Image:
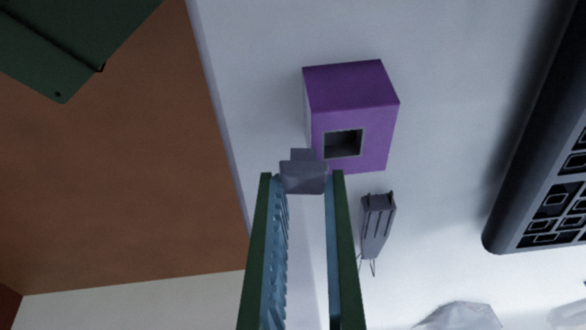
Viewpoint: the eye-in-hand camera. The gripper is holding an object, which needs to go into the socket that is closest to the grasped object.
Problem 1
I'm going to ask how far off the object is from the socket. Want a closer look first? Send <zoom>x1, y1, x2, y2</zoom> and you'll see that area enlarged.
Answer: <zoom>190, 30, 380, 220</zoom>
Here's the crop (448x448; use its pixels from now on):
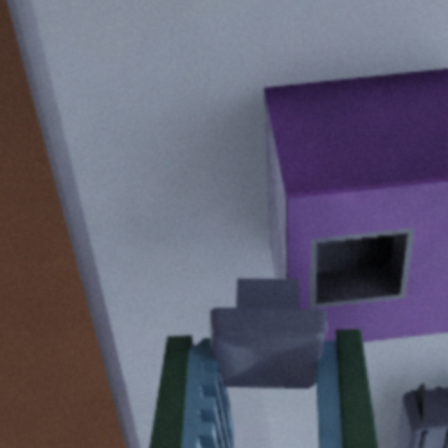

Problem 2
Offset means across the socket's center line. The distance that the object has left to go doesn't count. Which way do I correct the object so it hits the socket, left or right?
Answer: right

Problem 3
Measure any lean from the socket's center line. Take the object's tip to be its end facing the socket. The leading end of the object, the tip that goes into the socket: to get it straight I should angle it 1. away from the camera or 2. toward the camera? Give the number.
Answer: 1

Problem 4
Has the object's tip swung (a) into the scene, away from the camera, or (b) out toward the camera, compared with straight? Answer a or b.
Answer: b

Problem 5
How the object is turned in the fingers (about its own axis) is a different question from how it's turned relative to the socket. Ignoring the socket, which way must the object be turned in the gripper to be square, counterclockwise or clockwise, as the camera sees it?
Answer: It must be turned counterclockwise in the gripper.

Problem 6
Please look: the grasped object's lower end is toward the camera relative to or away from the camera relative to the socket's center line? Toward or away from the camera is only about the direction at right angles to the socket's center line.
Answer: Toward

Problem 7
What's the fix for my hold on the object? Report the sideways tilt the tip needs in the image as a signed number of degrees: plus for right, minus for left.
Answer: -8°

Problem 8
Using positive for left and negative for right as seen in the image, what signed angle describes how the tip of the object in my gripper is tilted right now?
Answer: -8°

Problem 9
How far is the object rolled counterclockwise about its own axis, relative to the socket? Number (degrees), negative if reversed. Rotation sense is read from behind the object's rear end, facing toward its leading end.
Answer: -4

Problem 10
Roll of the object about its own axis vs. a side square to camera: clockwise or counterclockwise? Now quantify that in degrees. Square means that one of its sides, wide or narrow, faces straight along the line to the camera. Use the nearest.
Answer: 3° clockwise

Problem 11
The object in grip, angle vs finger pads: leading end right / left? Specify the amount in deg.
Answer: 0°

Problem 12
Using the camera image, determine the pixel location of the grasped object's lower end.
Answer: (266, 295)

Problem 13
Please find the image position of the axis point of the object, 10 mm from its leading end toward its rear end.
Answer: (266, 355)

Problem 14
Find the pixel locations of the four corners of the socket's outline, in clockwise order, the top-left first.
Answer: (317, 243), (408, 233), (400, 294), (315, 304)

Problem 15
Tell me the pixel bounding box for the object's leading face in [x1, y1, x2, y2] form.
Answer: [235, 278, 298, 311]

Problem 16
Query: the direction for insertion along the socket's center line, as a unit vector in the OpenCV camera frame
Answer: [-0.10, -0.75, 0.65]

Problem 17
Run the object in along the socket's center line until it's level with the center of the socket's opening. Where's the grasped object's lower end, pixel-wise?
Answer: (262, 268)

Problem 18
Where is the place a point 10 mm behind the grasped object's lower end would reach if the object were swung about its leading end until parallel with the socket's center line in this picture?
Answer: (275, 348)

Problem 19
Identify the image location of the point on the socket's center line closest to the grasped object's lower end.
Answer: (367, 296)
